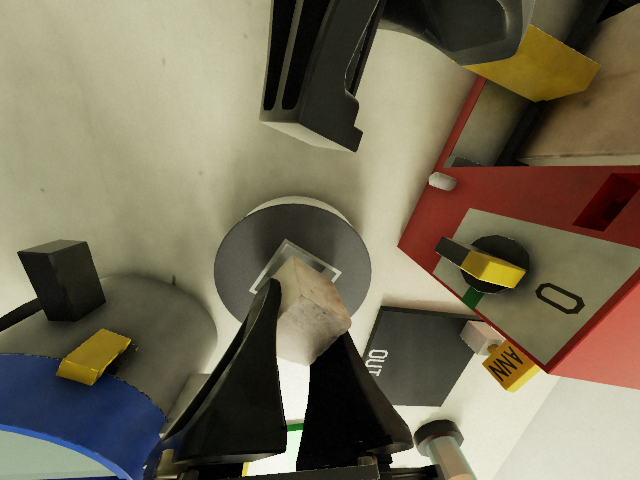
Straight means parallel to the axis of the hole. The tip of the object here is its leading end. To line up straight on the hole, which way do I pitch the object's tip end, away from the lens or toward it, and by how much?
Away from the lens, 3°
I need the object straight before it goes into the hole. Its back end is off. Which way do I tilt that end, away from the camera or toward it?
Toward the camera.
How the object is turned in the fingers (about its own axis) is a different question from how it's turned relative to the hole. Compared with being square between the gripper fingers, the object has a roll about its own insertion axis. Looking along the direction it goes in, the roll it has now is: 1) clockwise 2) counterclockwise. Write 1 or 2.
1
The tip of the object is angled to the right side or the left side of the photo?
It is angled to the left side.
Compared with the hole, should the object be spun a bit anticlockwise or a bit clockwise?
anticlockwise
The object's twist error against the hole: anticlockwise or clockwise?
The twist error is clockwise.
